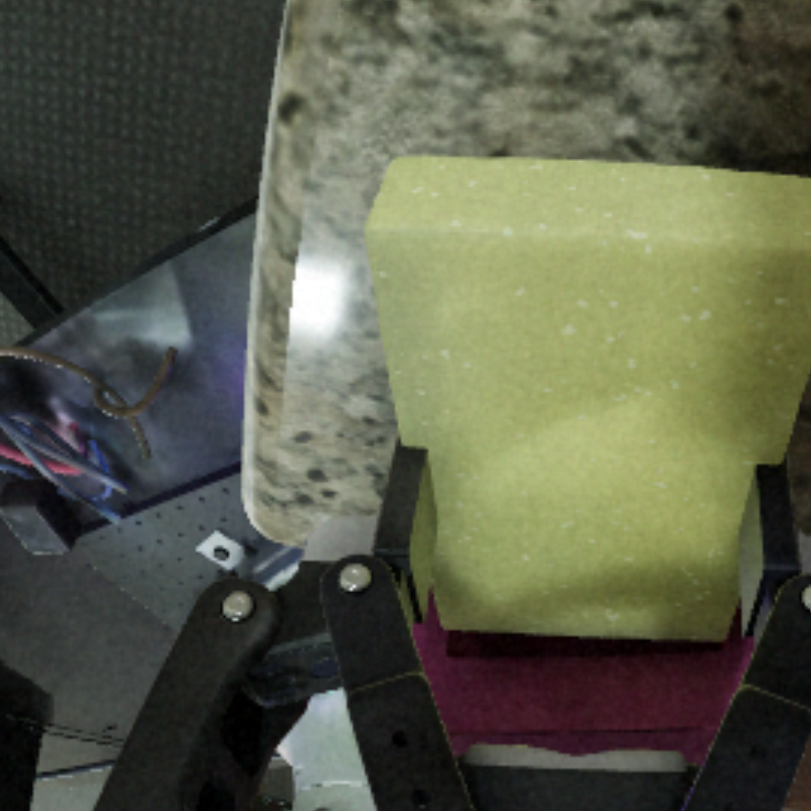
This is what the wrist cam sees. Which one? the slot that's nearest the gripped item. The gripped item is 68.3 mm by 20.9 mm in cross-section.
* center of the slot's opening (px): (586, 618)
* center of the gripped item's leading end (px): (584, 602)
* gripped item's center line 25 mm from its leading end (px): (587, 543)
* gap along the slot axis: 5 mm
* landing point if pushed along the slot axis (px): (586, 612)
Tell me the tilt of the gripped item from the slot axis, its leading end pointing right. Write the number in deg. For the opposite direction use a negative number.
-7
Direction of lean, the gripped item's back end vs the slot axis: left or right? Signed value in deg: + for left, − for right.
-7
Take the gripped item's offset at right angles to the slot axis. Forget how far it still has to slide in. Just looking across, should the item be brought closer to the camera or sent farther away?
closer
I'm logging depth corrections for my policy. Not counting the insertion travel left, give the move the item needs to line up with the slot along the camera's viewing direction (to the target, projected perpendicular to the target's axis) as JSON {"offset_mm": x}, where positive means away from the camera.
{"offset_mm": -2}
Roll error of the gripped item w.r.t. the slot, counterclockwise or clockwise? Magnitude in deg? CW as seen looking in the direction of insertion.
0°
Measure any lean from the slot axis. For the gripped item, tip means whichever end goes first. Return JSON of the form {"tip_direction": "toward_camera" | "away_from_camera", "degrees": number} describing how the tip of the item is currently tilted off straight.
{"tip_direction": "away_from_camera", "degrees": 5}
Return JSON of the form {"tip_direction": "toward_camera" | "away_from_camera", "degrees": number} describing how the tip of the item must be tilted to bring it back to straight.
{"tip_direction": "toward_camera", "degrees": 5}
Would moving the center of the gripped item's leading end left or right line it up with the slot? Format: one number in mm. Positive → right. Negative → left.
0
